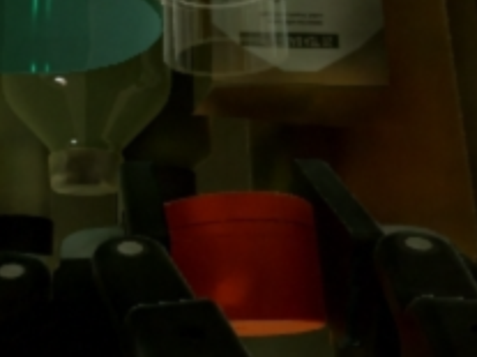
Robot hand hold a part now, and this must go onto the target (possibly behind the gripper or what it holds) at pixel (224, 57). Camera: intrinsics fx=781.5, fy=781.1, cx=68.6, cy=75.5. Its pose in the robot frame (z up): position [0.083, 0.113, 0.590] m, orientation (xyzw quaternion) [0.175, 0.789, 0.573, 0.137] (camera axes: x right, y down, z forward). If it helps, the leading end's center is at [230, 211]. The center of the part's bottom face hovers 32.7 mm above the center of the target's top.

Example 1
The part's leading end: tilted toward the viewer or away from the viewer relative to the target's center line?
away

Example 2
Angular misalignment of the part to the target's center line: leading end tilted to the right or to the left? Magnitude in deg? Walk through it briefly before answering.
Leading end at [230, 211]
20 mm back along its center line: [240, 315]
If it were straight, that would be at [234, 316]
The difference has a component of 5.2 px to the right
At about 5.35 px/mm, that's 5.2 / 5.35 = 1.0 mm
Its tail end leans asin(1.0 / 20) = 3° that way, so its leading end points to the left
=> 3 deg left

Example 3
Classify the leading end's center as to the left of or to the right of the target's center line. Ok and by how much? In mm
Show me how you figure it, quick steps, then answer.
Leading end at [230, 211], target at [224, 57]
Gap along the axis ≈ 32.7 mm
Pushed straight on, it lands at [222, 57]
Its miss has a component of 2.1 px to the left
Scale that way ≈ 4.78 px/mm
Offset = 2.1 / 4.78 = 0.4 mm
=> 0.4 mm left

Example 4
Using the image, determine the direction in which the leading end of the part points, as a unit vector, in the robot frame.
[0.07, 0.08, -0.99]

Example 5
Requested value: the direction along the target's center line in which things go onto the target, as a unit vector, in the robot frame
[0.00, 0.00, -1.00]

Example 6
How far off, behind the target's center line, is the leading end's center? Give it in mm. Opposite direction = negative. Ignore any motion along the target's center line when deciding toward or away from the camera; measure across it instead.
-0.3

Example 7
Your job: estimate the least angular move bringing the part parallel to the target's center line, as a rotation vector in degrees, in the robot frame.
[-5, 4, 0]
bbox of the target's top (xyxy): [163, 36, 287, 76]
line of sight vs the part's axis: 77 deg
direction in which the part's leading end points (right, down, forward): [-0.01, -0.92, 0.40]
